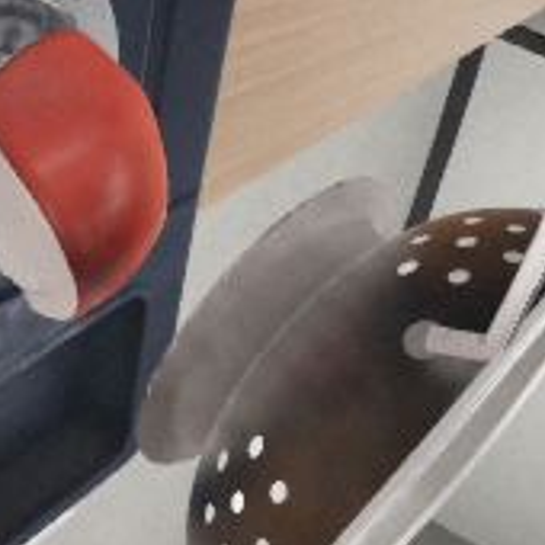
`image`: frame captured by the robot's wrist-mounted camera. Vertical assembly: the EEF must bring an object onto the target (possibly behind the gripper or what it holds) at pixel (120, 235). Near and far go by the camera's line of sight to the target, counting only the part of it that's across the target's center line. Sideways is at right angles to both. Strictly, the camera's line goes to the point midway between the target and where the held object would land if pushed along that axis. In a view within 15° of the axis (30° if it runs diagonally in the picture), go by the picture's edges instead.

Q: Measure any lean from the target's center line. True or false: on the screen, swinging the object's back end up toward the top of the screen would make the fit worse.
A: False
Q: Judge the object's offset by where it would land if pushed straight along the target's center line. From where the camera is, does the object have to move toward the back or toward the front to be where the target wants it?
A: front
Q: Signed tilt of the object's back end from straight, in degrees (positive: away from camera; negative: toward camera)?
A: -2°
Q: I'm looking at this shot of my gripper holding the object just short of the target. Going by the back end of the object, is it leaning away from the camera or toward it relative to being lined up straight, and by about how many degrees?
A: Toward the camera, 2°
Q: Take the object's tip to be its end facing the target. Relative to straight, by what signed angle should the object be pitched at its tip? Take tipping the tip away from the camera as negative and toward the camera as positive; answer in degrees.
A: +2°
